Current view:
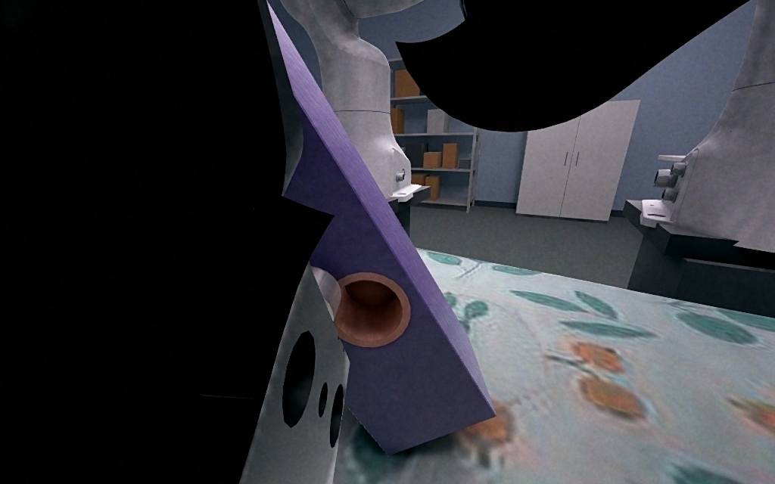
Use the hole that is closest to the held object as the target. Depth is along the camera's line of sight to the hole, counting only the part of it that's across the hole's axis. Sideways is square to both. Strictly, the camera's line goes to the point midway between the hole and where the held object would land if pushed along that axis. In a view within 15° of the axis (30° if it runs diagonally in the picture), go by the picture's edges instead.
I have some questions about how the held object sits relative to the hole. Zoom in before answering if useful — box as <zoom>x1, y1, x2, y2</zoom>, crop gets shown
<zoom>210, 40, 560, 390</zoom>
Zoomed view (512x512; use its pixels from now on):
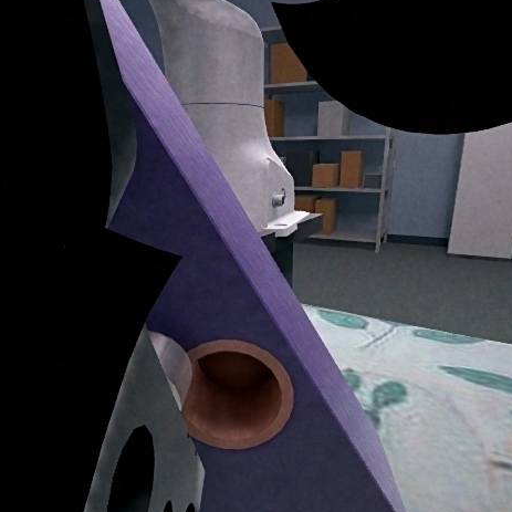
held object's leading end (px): (150, 365)
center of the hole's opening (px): (230, 397)
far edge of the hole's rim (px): (213, 436)
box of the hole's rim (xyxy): [178, 351, 281, 439]
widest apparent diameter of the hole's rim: 104 px
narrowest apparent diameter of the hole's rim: 88 px
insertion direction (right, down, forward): [0.04, -0.33, 0.94]
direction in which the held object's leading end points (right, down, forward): [0.07, -0.44, 0.89]
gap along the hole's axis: 1.4 mm
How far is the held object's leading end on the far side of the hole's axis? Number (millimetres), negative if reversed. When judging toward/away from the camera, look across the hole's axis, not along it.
-1.6
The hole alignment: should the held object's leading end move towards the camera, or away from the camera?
away
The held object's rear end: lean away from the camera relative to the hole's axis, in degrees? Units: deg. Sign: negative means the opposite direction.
7
